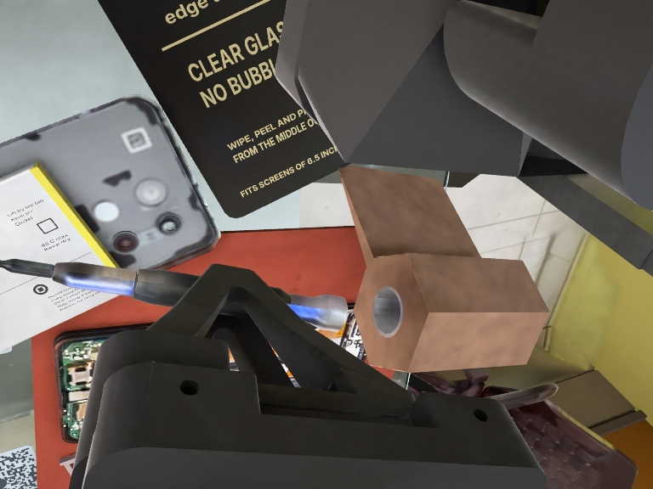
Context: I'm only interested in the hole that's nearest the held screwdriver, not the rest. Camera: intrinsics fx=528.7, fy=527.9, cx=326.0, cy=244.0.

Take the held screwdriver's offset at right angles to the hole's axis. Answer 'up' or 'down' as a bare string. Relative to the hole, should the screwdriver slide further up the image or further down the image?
up
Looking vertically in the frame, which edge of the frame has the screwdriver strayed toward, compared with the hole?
The bottom edge
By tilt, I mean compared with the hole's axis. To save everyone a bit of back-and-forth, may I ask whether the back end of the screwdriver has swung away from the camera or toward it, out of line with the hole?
Away
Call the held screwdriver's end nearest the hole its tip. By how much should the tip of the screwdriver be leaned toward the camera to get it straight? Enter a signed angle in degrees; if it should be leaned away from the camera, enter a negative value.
-7.2°
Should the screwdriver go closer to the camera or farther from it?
Farther
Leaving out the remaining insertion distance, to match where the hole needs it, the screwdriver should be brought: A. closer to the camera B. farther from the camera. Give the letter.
B
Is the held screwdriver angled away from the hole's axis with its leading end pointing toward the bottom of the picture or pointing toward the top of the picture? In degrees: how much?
7.9° down
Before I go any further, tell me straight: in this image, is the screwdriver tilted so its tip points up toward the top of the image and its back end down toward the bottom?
No
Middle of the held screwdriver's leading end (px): [340, 314]
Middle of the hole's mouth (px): [386, 311]
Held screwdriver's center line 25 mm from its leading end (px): [271, 304]
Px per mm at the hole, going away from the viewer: 1.6
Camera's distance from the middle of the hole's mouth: 19.7 cm
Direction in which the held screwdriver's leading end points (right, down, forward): [0.92, 0.18, 0.35]
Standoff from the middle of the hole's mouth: 21 mm
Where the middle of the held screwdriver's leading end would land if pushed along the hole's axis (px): [390, 314]
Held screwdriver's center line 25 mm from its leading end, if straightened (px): [273, 314]
